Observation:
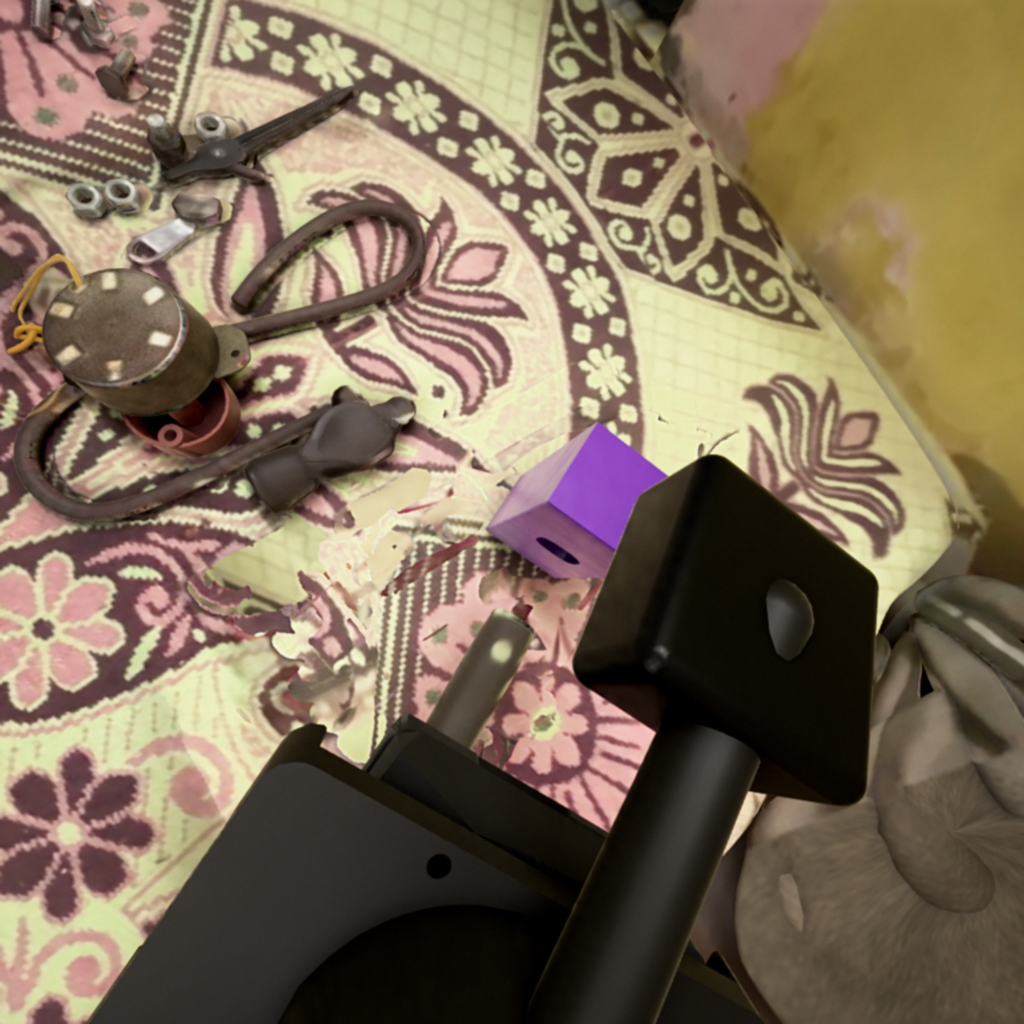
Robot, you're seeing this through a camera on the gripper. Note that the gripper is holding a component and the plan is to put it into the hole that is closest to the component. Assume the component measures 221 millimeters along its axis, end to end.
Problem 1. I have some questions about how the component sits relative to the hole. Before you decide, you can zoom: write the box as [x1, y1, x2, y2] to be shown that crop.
[350, 480, 650, 780]
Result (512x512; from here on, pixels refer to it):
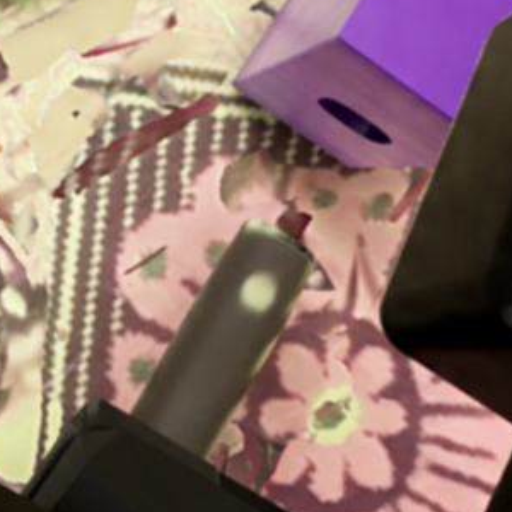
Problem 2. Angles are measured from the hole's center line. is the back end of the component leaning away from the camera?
no
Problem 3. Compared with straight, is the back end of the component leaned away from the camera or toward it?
Toward the camera
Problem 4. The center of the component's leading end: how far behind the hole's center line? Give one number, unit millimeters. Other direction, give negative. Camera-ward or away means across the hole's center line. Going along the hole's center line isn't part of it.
-5.7
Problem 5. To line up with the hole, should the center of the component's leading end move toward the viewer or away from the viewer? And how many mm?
Away, 5.7 mm
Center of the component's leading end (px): [283, 236]
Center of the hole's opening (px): [354, 121]
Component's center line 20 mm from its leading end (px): [238, 315]
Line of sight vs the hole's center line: 76°
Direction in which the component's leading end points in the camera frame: [0.50, -0.80, 0.33]
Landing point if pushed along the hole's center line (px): [356, 116]
